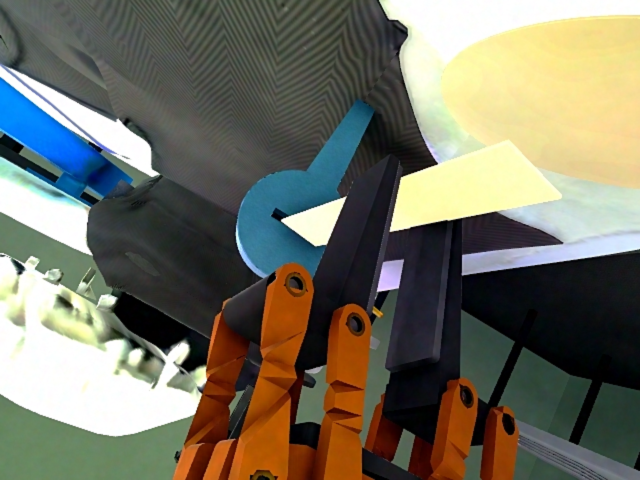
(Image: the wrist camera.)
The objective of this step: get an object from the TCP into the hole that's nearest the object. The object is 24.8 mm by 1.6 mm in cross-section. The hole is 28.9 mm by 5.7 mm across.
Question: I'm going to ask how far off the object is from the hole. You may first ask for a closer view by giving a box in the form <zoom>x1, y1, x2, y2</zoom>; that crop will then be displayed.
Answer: <zoom>260, 170, 360, 270</zoom>
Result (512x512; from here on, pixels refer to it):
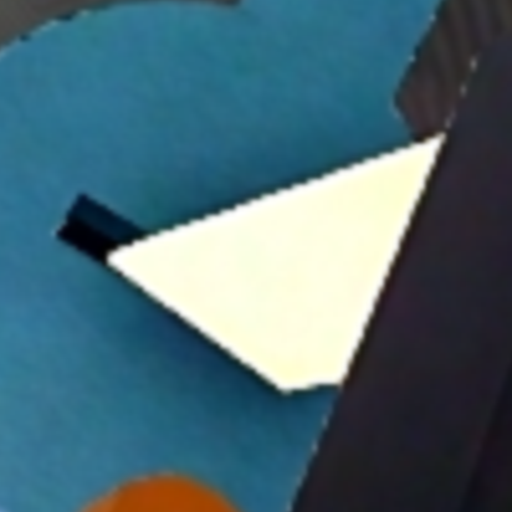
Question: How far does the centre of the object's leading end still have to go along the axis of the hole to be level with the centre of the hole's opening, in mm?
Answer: Unclear from nearly end-on: probably 0 to 11 mm. A side view would help.
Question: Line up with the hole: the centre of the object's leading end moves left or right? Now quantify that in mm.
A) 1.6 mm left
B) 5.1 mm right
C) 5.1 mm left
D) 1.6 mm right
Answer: A
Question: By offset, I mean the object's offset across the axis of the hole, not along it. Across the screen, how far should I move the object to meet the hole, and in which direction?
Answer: 1.6 mm to the left
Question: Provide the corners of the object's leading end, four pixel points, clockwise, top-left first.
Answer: [113, 250], [289, 379], [283, 391], [106, 262]
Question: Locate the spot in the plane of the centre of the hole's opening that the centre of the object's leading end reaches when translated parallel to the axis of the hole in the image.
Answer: [194, 326]
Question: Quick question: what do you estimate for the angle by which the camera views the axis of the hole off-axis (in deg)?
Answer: 12
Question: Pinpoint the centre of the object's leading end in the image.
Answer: [199, 322]
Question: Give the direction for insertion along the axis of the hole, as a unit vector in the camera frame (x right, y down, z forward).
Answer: [-0.20, 0.12, 0.97]
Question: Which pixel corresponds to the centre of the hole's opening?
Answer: [180, 282]
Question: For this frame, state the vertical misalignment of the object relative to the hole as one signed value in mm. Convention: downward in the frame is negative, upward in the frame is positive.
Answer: -4.9 mm
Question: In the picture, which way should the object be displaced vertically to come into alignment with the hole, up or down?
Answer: Up
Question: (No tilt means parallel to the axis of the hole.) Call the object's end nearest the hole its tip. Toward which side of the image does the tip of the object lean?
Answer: Left
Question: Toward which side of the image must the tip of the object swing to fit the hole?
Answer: Right
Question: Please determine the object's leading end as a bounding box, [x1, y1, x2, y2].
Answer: [106, 250, 289, 391]
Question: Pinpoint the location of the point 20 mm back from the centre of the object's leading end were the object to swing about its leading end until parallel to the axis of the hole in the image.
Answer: [231, 294]
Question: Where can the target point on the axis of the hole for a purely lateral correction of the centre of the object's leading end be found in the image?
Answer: [185, 277]
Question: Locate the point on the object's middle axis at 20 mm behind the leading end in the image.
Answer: [288, 298]
